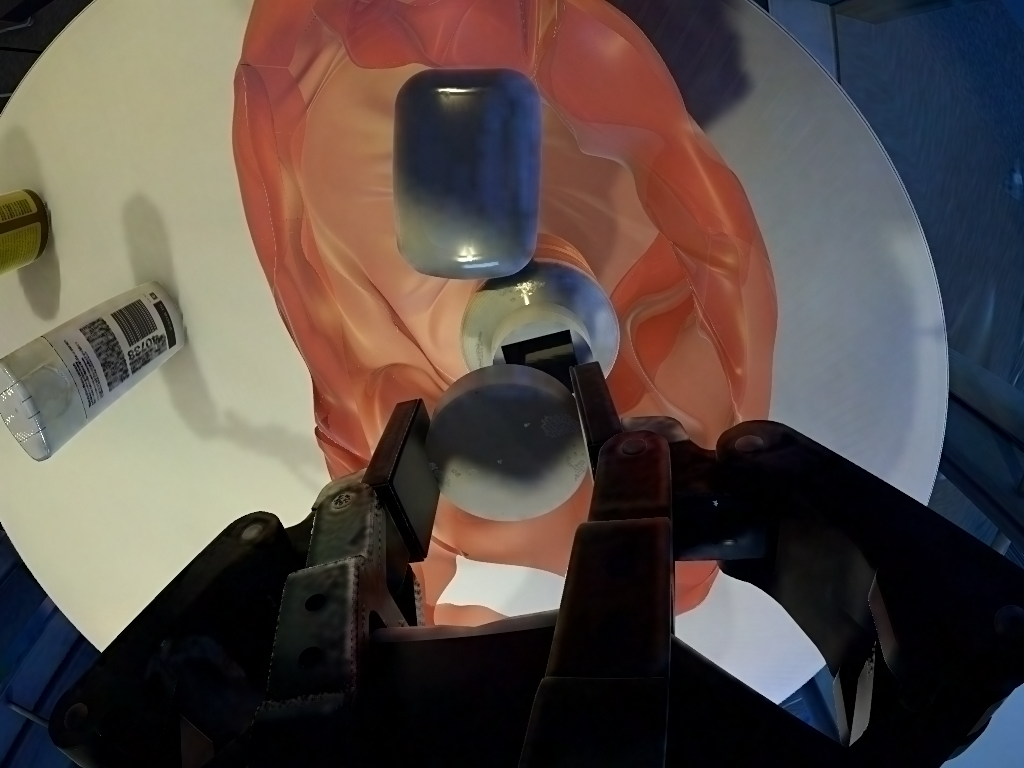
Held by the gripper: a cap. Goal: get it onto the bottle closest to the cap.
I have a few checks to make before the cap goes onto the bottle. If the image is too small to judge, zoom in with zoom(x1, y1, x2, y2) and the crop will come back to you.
zoom(380, 280, 630, 530)
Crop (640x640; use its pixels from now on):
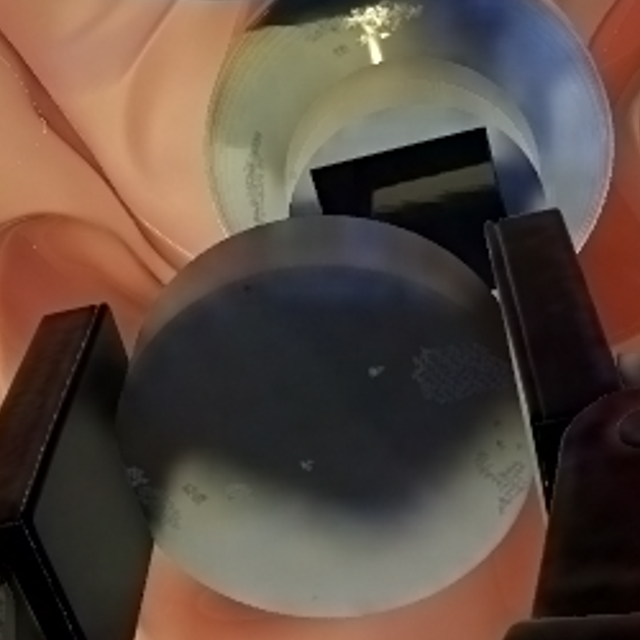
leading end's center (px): (326, 397)
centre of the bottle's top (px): (418, 228)
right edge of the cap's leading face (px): (524, 388)
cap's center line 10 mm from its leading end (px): (325, 453)
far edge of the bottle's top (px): (421, 343)
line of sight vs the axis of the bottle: 25°
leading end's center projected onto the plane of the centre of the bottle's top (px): (330, 263)
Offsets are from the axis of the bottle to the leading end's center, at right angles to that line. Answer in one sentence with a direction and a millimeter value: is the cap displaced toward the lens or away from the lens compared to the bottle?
It is displaced 4.2 mm away from the lens.
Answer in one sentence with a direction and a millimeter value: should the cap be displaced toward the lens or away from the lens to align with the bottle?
It should be displaced 4.2 mm toward the lens.
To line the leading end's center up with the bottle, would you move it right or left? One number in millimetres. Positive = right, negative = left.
+10.7
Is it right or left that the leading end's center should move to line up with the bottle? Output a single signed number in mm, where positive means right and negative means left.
+10.7
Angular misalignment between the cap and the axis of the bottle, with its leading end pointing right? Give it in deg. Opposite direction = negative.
0
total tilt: 0°
